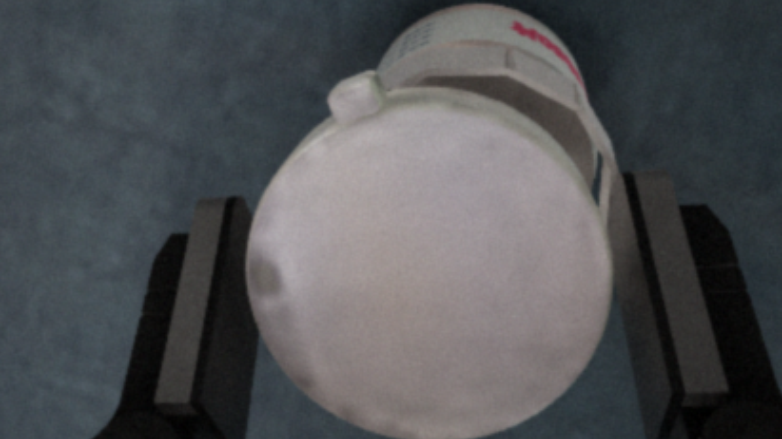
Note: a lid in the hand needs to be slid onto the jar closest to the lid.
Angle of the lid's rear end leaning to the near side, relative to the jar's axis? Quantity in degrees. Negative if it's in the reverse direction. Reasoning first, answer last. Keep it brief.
Leading end at (427, 250)
10 mm back along its center line: (424, 275)
If it were straight, that would be at (421, 286)
The difference has a component of 11.0 px to the near side
At about 5.6 px/mm, that's 11.0 / 5.6 = 2.0 mm
Its rear end leans asin(2.0 / 10) = 12° that way, so its leading end points to the far side
So: 12
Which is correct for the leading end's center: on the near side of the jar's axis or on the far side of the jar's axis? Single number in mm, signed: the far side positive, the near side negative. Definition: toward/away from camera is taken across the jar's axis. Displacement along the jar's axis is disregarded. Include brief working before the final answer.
Leading end at (427, 250), jar at (466, 201)
Gap along the axis ≈ 17.3 mm
Pushed straight on, it lands at (434, 197)
Its miss has a component of 0.0 px to the near side
Scale that way ≈ 4.94 px/mm
Offset = 0.0 / 4.94 = 0.0 mm
So: 0.0
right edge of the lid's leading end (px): (597, 270)
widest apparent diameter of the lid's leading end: 335 px
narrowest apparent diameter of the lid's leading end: 309 px
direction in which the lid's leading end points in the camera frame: [0.15, -0.27, 0.95]
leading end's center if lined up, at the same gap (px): (462, 254)
